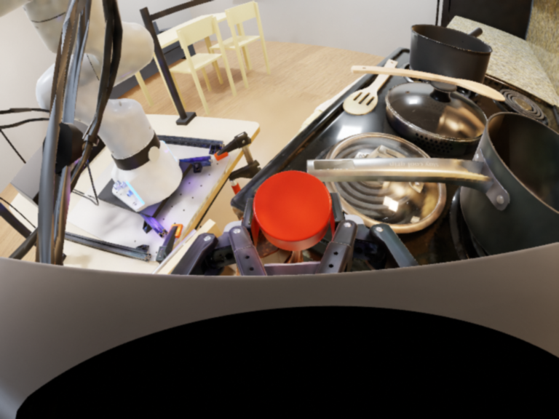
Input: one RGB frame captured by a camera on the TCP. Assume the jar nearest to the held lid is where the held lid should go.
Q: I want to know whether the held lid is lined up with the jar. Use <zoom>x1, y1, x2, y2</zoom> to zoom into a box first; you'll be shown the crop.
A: <zoom>240, 160, 470, 390</zoom>
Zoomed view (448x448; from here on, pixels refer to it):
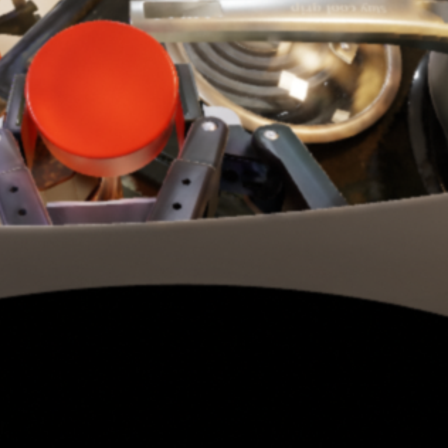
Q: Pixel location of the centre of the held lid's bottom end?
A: (105, 112)
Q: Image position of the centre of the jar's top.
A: (36, 141)
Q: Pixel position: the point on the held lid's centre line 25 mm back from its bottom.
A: (101, 89)
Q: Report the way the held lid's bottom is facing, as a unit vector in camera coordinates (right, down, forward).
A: [0.11, 0.37, 0.92]
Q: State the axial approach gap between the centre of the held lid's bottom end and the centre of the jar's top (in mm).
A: 13 mm
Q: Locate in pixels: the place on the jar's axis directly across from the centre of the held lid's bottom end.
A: (30, 123)
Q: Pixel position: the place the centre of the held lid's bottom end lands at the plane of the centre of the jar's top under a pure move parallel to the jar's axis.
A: (108, 130)
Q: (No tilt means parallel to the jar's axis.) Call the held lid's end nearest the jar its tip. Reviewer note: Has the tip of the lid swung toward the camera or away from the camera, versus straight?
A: The tip has swung 16° away from the camera.
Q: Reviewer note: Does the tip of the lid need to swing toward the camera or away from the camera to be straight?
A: The tip needs to swing 16° toward the camera.
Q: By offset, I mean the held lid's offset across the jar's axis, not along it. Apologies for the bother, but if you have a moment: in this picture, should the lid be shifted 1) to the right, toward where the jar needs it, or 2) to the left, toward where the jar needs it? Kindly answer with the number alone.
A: 2
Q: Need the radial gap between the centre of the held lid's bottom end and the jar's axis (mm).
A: 31 mm
